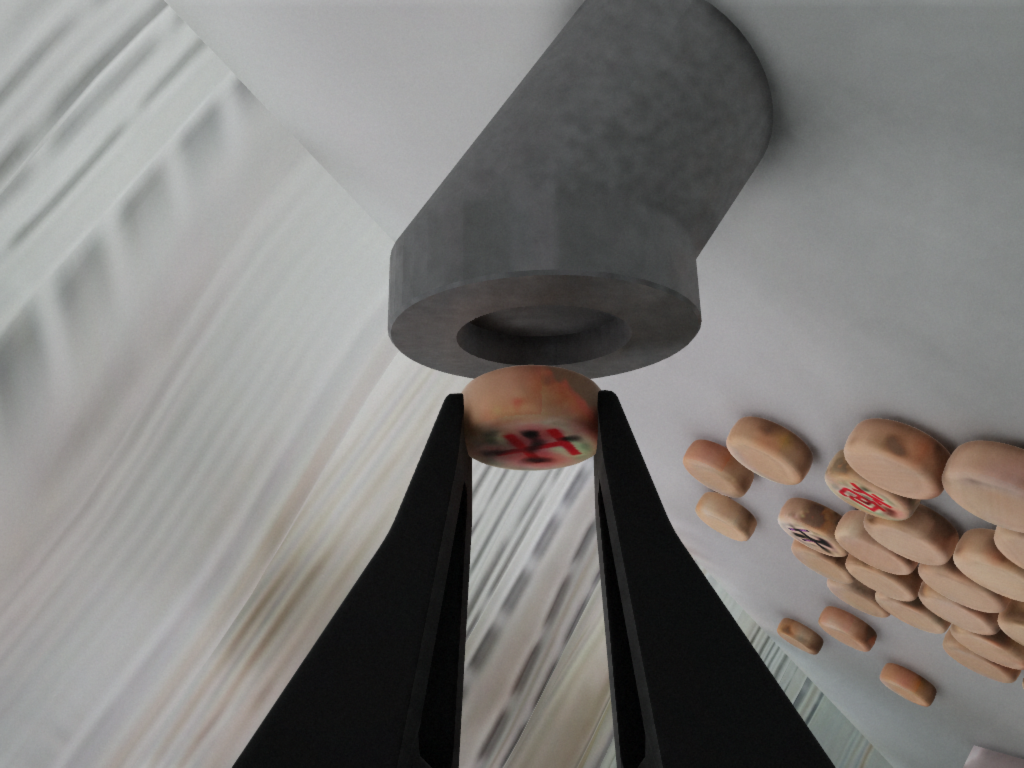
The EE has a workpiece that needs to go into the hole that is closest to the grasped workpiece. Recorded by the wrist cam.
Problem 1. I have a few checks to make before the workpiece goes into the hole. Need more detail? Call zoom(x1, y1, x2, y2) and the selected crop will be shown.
zoom(380, 260, 700, 580)
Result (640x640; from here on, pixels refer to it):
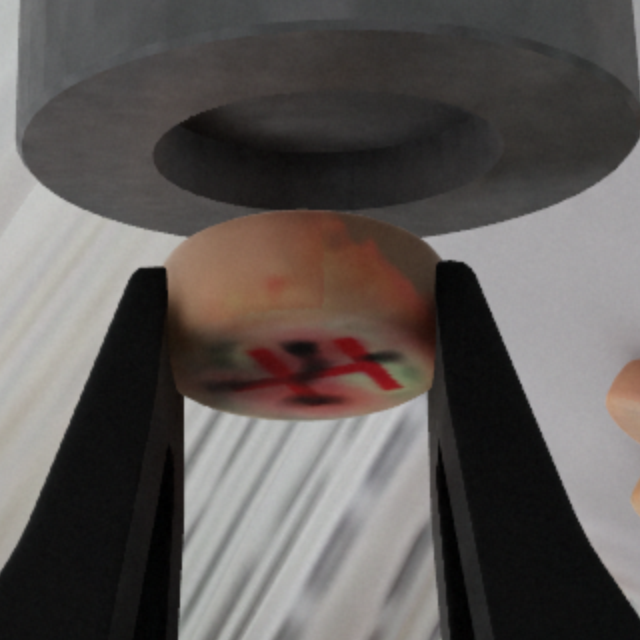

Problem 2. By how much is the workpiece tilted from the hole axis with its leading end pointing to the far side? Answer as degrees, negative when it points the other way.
10

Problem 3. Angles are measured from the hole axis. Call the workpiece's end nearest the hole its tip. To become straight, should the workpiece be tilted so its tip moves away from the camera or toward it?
It should be tilted so its tip moves toward the camera.

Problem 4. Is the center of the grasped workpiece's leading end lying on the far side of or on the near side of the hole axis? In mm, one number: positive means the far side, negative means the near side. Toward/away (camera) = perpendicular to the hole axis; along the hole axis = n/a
6

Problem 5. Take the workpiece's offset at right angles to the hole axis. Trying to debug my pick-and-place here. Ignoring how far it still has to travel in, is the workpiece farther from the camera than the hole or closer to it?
Farther

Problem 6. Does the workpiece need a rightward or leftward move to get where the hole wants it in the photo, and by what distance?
Rightward, 3 mm

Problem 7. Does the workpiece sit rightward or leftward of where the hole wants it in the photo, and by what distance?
Leftward, 3 mm

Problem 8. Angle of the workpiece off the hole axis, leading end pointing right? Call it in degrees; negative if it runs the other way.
0

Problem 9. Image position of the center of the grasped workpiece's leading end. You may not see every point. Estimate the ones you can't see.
(302, 270)

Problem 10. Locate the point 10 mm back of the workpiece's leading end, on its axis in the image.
(303, 372)

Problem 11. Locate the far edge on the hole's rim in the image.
(327, 211)

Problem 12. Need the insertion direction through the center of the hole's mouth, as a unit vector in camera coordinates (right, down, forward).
[-0.02, -0.96, 0.29]

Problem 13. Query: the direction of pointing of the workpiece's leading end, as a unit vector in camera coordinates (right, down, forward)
[0.00, -0.89, 0.45]

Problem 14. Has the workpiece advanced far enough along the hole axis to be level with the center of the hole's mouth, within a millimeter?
No

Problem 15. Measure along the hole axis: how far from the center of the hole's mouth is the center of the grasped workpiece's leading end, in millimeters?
9 mm

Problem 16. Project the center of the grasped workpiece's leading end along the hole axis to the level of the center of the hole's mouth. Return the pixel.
(300, 180)

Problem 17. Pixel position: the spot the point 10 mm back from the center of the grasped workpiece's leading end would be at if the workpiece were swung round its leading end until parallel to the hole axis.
(304, 378)

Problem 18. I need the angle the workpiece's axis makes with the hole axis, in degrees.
10
